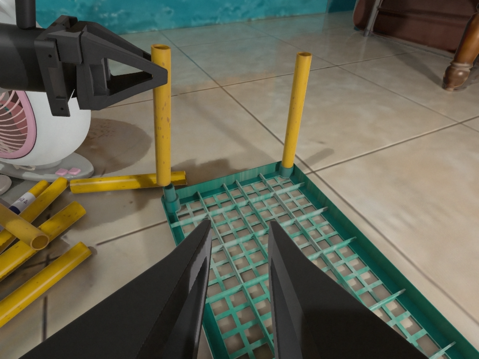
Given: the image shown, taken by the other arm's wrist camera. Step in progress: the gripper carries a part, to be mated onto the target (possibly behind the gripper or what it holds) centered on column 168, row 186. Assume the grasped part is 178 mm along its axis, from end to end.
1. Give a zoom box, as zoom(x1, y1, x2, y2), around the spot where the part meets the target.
zoom(100, 110, 200, 210)
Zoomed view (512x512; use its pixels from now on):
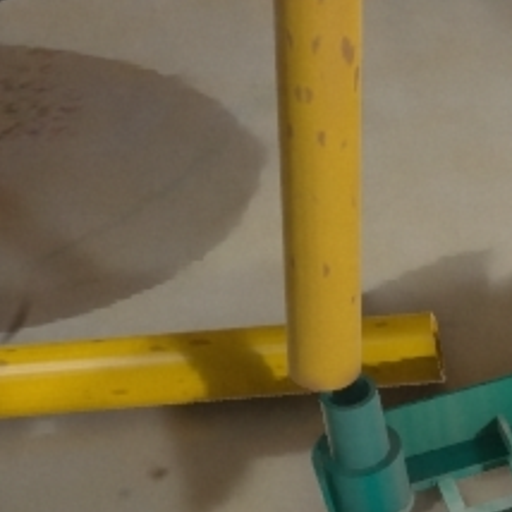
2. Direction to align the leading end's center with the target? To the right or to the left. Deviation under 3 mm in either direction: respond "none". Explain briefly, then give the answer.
Leading end at (324, 367), target at (348, 391)
Gap along the axis ≈ 4.8 mm
Pushed straight on, it lands at (327, 380)
Its miss has a component of 17.9 px to the left
Scale that way ≈ 3.74 px/mm
Offset = 17.9 / 3.74 = 4.8 mm
Answer: Right
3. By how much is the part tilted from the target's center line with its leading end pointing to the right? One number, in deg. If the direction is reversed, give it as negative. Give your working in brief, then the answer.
Leading end at (324, 367)
50 mm back along its center line: (321, 216)
If it were straight, that would be at (291, 218)
The difference has a component of 30.0 px to the right
At about 4.09 px/mm, that's 30.0 / 4.09 = 7.3 mm
Its back end leans asin(7.3 / 50) = 8° that way, so its leading end points to the left
Answer: -8
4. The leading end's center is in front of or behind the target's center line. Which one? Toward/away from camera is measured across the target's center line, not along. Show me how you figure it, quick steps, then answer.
Leading end at (324, 367), target at (348, 391)
Gap along the axis ≈ 4.8 mm
Pushed straight on, it lands at (327, 380)
Its miss has a component of 14.7 px away from the viewer
Scale that way ≈ 2.35 px/mm
Offset = 14.7 / 2.35 = 6.3 mm
Answer: Behind
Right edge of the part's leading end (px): (360, 364)
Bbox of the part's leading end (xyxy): [287, 345, 361, 391]
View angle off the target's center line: 49°
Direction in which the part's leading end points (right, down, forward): [-0.16, 0.77, 0.62]
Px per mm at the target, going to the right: 3.8
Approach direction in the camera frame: [-0.01, 0.76, 0.65]
